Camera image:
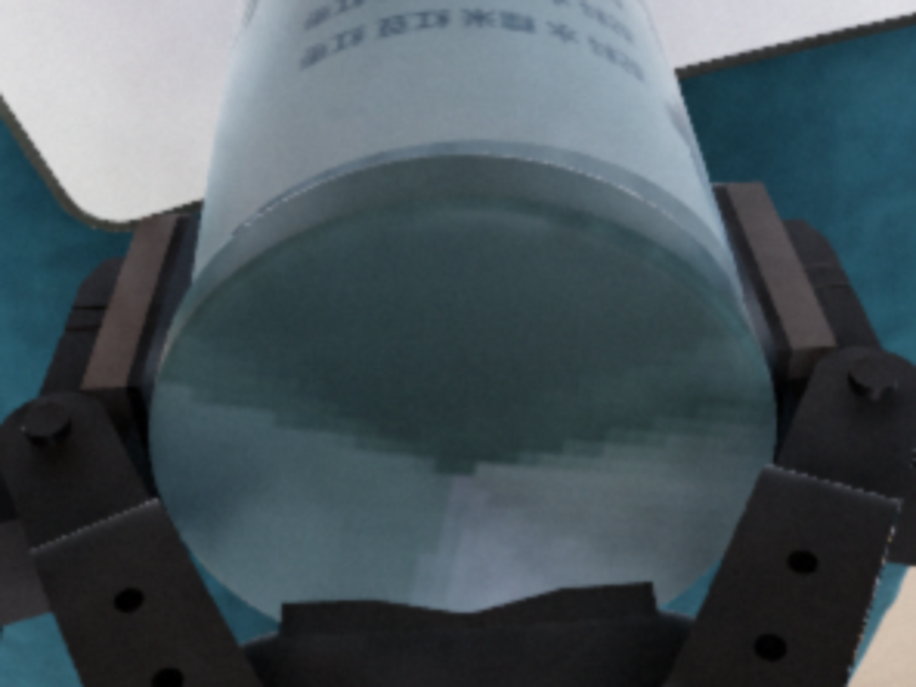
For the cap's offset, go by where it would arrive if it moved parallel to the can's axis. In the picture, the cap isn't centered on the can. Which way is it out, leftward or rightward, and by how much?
Leftward, 1 mm

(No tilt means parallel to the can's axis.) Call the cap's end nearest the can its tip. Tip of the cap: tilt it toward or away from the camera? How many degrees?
Toward, 9.6°
